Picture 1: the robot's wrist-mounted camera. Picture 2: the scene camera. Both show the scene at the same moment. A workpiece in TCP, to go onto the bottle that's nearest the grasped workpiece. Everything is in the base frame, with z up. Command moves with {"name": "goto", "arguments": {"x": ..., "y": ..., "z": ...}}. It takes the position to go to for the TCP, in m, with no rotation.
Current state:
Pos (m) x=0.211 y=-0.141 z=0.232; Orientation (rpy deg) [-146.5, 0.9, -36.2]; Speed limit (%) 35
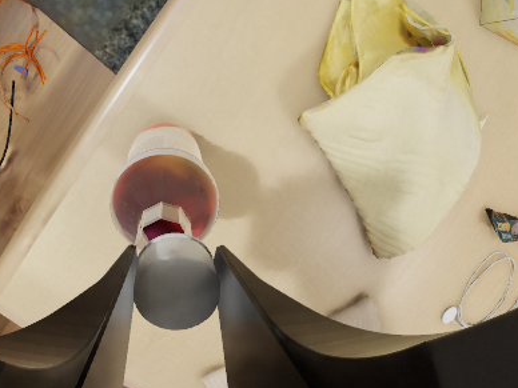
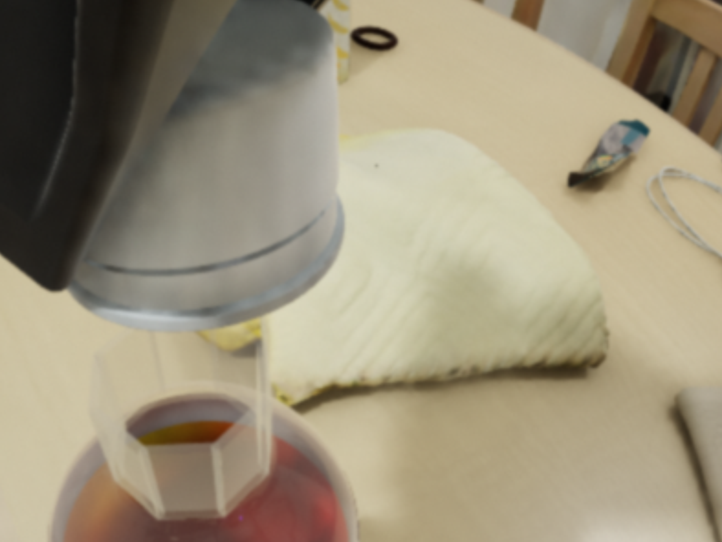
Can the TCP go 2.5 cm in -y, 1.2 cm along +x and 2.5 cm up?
{"name": "goto", "arguments": {"x": 0.223, "y": -0.166, "z": 0.257}}
